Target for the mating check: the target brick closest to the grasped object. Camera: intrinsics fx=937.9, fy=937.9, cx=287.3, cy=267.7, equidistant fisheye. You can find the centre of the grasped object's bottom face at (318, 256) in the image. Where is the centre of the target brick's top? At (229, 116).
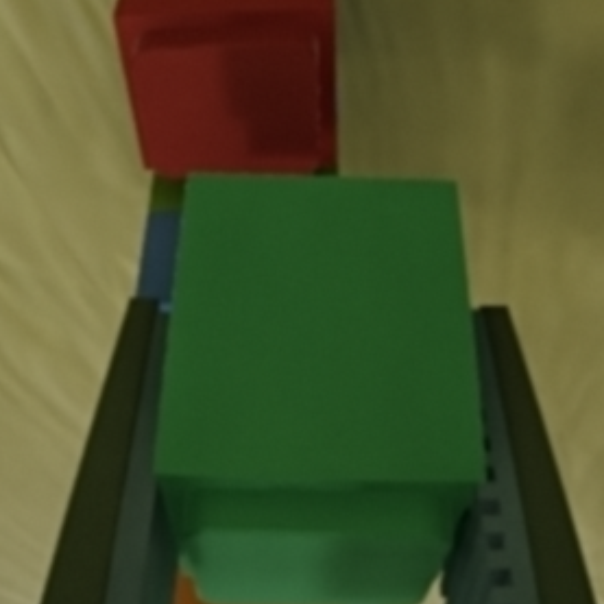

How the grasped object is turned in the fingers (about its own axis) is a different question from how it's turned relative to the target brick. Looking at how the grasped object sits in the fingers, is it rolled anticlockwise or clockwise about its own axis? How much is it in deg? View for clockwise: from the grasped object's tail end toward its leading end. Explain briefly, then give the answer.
Across its leading end, its midline runs from (196, 253) to (439, 260)
Square in the fingers, that would run from (196, 253) to (439, 260)
So it's rolled about 0°
=> 0°

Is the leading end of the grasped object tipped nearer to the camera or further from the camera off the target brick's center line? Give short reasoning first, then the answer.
If it were straight, the grasped object would be seen about 51° from end-on
It's seen about 53° from end-on
Its tail end leans 53 - 51 = 2° further from the camera, so its leading end points nearer to the camera
=> nearer

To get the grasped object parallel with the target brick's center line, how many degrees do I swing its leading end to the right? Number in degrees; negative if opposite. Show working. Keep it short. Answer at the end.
Leading end at (318, 256)
30 mm back along its center line: (316, 467)
If it were straight, that would be at (318, 463)
The difference has a component of 1.7 px to the left
At about 8.81 px/mm, that's 1.7 / 8.81 = 0.2 mm
Its tail end leans asin(0.2 / 30) = 0° that way
=> 0

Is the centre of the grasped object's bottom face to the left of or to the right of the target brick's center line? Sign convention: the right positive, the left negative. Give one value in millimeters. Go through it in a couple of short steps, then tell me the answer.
Leading end at (318, 256), target brick at (229, 116)
Gap along the axis ≈ 26.1 mm
Pushed straight on, it lands at (318, 121)
Its miss has a component of 89.2 px to the right
Scale that way ≈ 6.7 px/mm
Offset = 89.2 / 6.7 = 13.3 mm
=> +13.3

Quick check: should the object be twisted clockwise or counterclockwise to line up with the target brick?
counterclockwise
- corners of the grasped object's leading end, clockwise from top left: (187, 171), (457, 178), (424, 326), (204, 320)
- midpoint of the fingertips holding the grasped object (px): (316, 380)
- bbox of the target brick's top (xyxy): [125, 43, 321, 180]
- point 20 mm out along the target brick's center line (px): (220, 216)
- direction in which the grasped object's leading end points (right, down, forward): [0.03, -0.80, 0.59]
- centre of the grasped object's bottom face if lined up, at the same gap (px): (216, 251)
